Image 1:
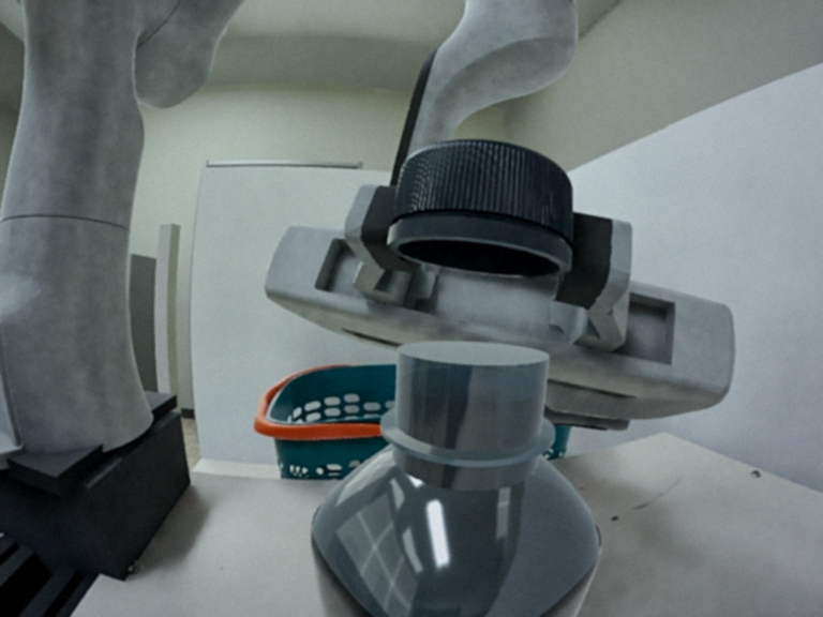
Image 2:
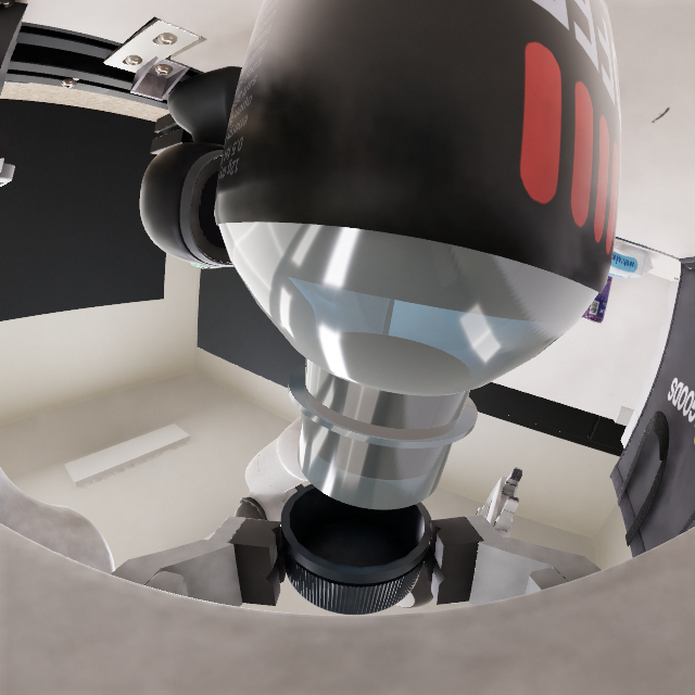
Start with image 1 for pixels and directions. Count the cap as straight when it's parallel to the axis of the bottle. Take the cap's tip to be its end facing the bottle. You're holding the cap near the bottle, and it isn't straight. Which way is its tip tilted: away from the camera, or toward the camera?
toward
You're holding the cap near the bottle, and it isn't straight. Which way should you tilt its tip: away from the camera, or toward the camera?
away
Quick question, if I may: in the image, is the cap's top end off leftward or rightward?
It is off 5° rightward.
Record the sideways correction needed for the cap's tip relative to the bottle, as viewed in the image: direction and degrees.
Right, 5°
